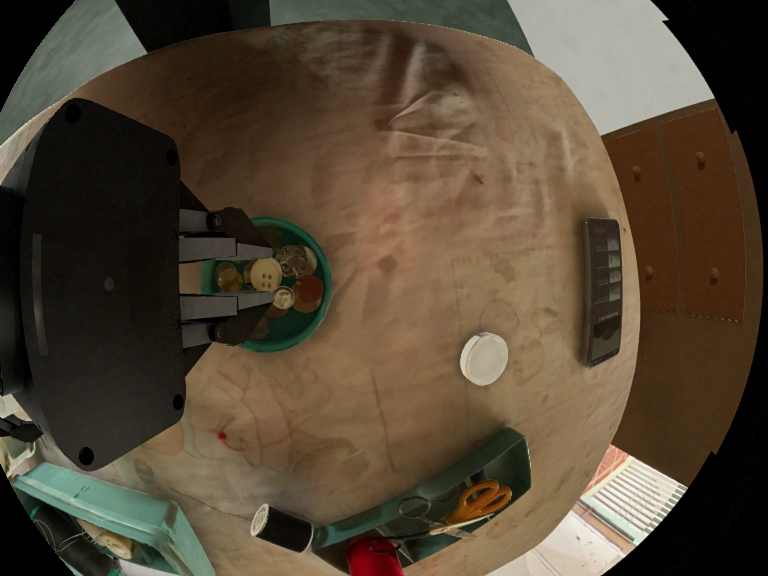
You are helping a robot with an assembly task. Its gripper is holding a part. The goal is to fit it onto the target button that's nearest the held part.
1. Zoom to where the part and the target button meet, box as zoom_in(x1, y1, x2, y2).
zoom_in(240, 220, 340, 320)
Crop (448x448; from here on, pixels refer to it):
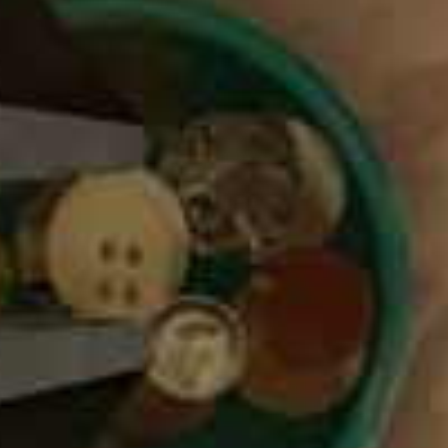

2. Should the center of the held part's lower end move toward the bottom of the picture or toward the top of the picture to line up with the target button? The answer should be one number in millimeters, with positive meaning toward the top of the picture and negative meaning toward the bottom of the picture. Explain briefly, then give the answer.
Leading end at (122, 247), target button at (88, 248)
Gap along the axis ≈ 27.0 mm
Pushed straight on, it lands at (148, 244)
Its miss has a component of 3.0 px toward the top of the picture
Scale that way ≈ 6.85 px/mm
Offset = 3.0 / 6.85 = 0.4 mm
=> -0.4

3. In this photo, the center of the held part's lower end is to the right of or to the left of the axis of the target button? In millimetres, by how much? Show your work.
Leading end at (122, 247), target button at (88, 248)
Gap along the axis ≈ 27.0 mm
Pushed straight on, it lands at (148, 244)
Its miss has a component of 59.8 px to the right
Scale that way ≈ 6.6 px/mm
Offset = 59.8 / 6.6 = 9.1 mm
=> 9.1 mm right
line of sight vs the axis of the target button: 10°
